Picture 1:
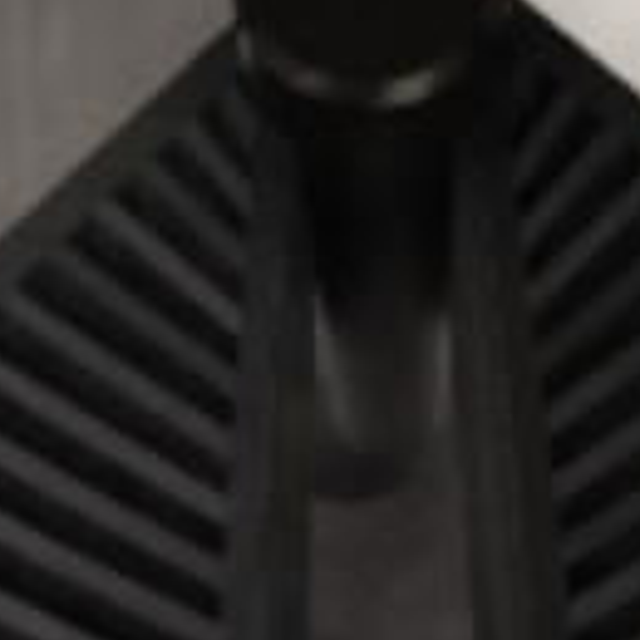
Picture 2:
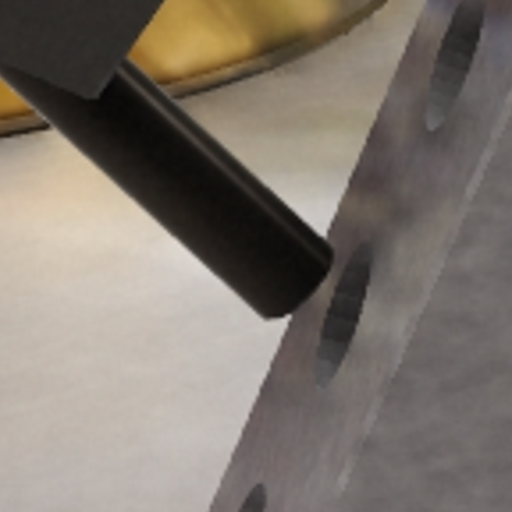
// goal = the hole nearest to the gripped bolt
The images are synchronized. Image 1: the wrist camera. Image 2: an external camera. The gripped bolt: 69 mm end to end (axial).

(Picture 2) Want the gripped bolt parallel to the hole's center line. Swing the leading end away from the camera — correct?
No

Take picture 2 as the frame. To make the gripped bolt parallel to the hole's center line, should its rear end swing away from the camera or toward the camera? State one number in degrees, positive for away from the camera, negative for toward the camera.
11

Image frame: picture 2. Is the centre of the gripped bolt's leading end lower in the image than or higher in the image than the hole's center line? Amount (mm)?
1.2 mm higher

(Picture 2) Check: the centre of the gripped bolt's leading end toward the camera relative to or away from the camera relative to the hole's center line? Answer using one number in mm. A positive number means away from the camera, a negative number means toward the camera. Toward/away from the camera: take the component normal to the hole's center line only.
3.1

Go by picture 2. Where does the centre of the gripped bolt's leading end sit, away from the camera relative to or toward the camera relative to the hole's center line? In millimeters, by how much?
3.1 mm away

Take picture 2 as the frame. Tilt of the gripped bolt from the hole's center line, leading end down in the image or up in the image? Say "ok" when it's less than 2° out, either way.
Down

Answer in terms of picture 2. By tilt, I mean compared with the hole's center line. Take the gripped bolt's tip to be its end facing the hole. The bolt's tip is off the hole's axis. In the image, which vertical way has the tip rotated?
Down
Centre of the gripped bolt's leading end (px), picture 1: (390, 412)
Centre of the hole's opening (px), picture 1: (345, 437)
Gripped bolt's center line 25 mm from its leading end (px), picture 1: (385, 305)
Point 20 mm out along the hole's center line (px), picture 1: (351, 254)
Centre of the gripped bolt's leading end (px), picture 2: (300, 285)
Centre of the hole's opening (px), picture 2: (342, 314)
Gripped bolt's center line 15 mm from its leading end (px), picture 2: (175, 170)
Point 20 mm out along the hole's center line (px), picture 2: (116, 242)
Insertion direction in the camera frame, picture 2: [0.95, 0.31, 0.08]
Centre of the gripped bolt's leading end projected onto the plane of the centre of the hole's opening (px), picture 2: (339, 298)
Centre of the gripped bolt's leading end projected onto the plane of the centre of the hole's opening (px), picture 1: (388, 441)

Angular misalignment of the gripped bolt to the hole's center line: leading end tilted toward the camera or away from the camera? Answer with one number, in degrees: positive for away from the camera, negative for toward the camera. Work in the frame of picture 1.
25

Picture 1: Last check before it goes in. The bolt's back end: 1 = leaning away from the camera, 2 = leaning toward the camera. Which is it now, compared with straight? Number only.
2
